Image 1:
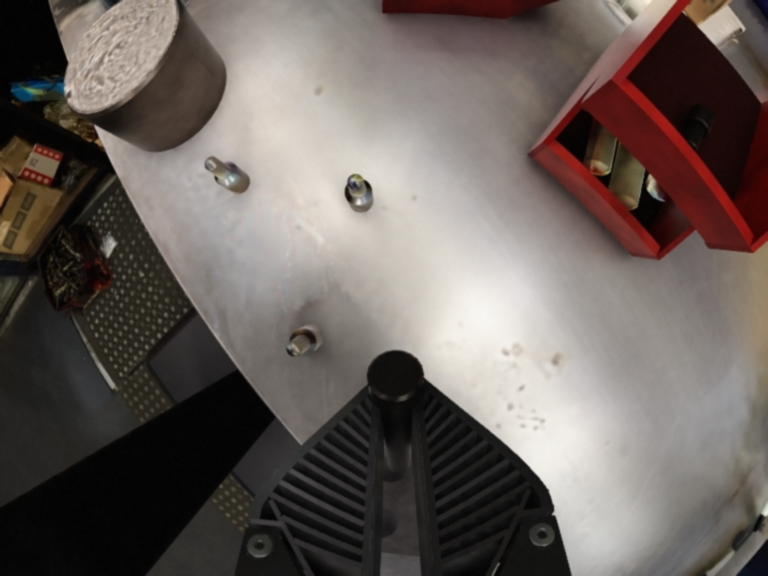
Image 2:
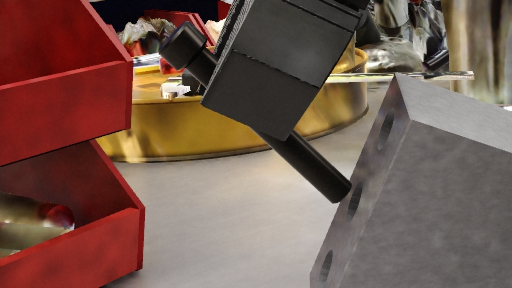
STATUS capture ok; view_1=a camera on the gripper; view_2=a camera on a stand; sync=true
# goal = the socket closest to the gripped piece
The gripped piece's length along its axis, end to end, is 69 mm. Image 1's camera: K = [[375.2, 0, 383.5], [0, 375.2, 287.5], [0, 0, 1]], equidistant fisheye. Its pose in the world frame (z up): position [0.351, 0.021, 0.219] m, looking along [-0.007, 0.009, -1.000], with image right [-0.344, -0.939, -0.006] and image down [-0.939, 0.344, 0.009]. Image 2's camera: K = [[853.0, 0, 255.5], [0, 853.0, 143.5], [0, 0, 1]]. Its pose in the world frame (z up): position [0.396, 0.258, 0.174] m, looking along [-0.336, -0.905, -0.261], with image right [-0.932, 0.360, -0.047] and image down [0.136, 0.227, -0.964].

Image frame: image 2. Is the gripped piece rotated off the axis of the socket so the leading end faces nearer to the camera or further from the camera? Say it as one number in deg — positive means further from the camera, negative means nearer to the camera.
11
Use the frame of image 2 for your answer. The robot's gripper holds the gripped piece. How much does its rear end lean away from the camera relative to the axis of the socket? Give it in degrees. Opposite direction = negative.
-11
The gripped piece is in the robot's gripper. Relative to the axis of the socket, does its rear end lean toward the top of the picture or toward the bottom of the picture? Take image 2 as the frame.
up
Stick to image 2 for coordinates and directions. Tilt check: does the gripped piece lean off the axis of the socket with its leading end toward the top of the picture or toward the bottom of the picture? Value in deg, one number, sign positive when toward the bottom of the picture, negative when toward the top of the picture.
23
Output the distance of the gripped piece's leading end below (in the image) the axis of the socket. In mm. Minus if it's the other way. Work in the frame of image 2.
-1.2
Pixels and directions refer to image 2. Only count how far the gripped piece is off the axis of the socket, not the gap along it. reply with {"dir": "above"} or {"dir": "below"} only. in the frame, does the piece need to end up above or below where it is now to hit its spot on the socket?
{"dir": "below"}
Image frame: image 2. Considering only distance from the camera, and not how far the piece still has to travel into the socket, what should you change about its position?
Move it closer to the camera
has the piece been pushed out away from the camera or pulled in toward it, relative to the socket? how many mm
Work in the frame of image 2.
pushed out away from the camera, 3.1 mm
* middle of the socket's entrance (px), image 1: (390, 468)
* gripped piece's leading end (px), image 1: (399, 463)
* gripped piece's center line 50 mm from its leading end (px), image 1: (396, 409)
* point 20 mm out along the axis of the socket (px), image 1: (391, 431)
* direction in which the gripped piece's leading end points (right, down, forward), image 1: [0.05, 0.68, 0.73]
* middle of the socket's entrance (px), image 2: (354, 202)
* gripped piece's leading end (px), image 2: (342, 193)
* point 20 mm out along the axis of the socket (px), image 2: (290, 181)
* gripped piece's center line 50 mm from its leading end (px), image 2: (221, 81)
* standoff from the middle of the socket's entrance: 3.5 mm
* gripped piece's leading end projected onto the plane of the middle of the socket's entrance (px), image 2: (353, 197)
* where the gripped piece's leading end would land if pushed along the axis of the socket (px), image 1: (398, 469)
